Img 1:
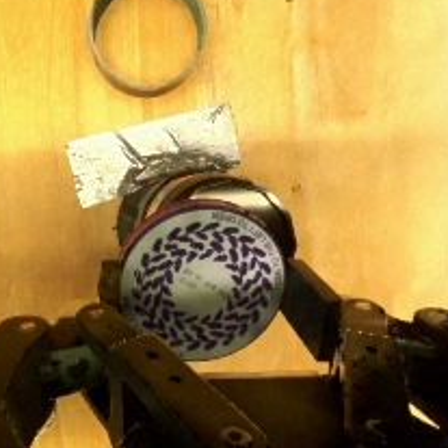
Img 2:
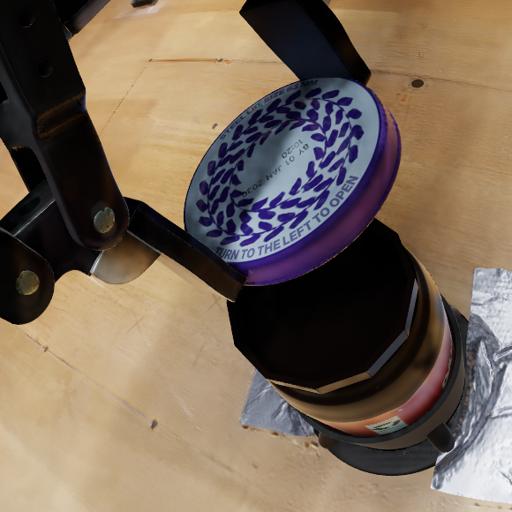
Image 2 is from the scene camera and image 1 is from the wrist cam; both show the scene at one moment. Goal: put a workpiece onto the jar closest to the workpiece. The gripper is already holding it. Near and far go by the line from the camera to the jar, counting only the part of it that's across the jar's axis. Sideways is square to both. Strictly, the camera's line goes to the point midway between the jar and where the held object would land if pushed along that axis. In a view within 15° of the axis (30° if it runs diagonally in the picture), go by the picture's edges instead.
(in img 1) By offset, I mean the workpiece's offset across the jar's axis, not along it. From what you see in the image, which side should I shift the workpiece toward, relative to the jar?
The right

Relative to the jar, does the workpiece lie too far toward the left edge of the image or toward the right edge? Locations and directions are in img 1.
It lies too far toward the left edge.

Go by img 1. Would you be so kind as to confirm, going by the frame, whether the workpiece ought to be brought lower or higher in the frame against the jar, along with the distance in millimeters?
Higher, 10.1 mm

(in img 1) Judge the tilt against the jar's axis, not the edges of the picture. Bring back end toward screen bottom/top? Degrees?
Toward screen top, 13°
